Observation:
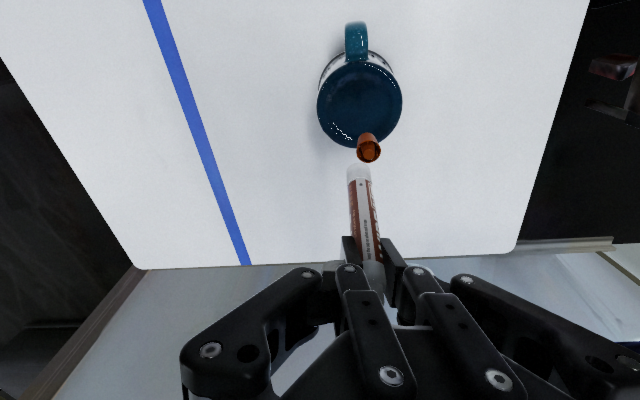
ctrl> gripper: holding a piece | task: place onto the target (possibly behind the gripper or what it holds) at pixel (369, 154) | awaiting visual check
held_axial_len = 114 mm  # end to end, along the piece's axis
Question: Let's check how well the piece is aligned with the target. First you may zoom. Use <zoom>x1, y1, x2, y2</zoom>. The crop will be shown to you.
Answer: <zoom>300, 130, 400, 230</zoom>
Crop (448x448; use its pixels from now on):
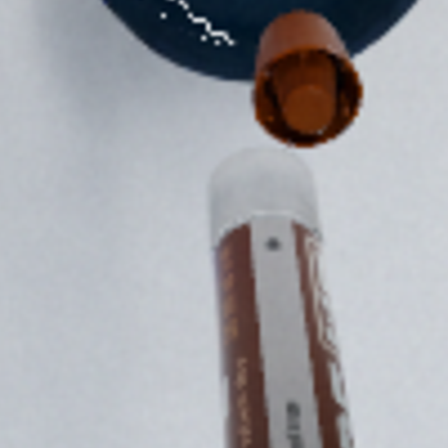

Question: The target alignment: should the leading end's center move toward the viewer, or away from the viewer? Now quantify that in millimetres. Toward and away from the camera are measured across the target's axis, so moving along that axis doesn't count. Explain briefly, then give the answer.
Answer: Leading end at (260, 189), target at (309, 111)
Gap along the axis ≈ 9.9 mm
Pushed straight on, it lands at (258, 162)
Its miss has a component of 43.2 px away from the viewer
Scale that way ≈ 5.41 px/mm
Offset = 43.2 / 5.41 = 8.0 mm
So: toward, 8.0 mm

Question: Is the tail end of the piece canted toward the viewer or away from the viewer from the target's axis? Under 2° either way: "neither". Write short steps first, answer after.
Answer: Leading end at (260, 189)
50 mm back along its center line: (285, 423)
If it were straight, that would be at (274, 361)
The difference has a component of 69.0 px away from the viewer
At about 6.05 px/mm, that's 69.0 / 6.05 = 11.4 mm
Its tail end leans asin(11.4 / 50) = 13° that way, so its leading end points toward the viewer
So: away
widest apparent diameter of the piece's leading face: 109 px
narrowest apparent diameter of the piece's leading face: 83 px
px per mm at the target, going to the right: 6.1
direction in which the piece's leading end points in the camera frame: [0.02, -0.71, 0.70]
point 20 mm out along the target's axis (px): (318, 163)
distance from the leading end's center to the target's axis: 12.4 mm
